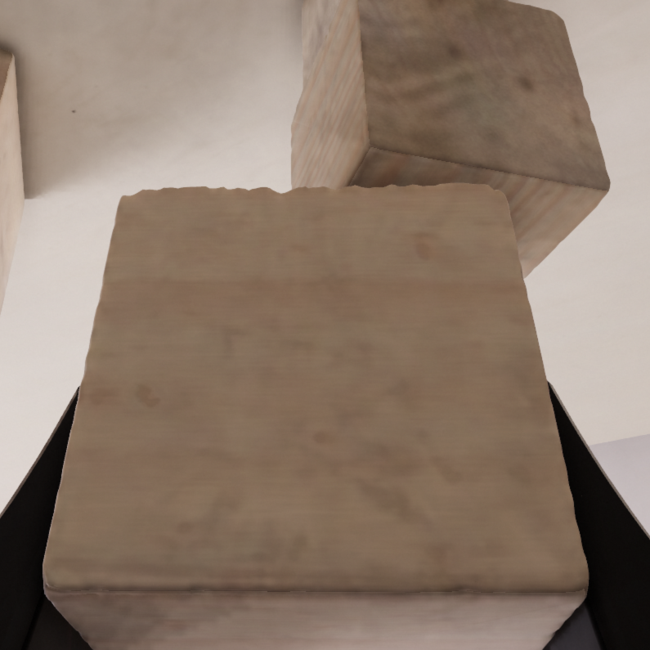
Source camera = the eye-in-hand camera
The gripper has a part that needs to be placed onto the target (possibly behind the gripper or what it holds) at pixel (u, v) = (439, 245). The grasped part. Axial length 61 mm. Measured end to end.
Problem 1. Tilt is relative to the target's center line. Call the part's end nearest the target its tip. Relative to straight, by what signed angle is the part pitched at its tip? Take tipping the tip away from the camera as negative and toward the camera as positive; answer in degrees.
-6°

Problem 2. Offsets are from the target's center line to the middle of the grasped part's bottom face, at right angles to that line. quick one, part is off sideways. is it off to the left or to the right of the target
to the left

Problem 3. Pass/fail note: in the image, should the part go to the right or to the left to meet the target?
To the right

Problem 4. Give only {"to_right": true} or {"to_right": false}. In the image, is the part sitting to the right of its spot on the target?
{"to_right": false}

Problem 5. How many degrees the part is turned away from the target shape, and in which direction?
18° counterclockwise

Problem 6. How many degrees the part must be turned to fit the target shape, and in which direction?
18° clockwise

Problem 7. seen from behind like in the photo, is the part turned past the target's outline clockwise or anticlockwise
anticlockwise

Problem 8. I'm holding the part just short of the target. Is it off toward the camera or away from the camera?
It's off toward the camera.
